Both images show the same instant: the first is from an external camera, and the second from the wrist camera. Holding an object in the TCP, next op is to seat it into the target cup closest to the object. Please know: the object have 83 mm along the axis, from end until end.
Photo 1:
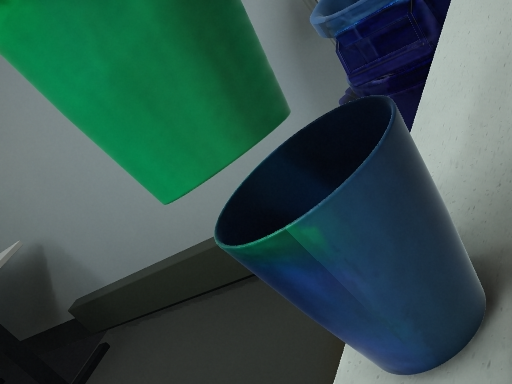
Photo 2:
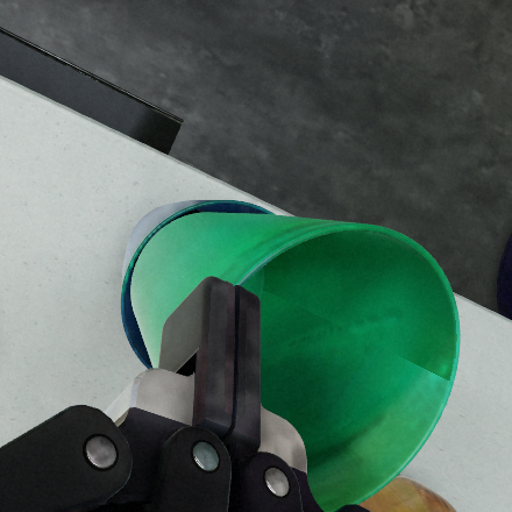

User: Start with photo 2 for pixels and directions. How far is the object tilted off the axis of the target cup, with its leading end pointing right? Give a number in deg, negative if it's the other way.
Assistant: -9.3
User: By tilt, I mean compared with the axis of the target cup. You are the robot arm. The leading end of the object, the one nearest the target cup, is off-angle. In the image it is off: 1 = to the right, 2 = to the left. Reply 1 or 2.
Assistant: 2
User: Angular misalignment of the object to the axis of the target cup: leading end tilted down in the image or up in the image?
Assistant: up
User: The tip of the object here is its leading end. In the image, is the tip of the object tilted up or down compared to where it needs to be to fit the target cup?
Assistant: up
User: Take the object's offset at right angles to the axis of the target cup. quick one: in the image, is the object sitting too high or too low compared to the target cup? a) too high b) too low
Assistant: a
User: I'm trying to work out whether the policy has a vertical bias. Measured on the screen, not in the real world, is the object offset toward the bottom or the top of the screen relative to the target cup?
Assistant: Top
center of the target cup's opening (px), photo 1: (298, 167)
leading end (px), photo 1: (227, 157)
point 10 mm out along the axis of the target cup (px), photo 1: (281, 146)
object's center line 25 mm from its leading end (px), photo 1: (181, 94)
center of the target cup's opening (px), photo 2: (221, 300)
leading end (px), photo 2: (199, 283)
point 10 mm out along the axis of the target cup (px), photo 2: (228, 307)
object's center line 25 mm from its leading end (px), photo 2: (230, 306)
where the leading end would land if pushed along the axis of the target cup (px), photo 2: (186, 268)
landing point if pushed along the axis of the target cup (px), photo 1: (268, 205)
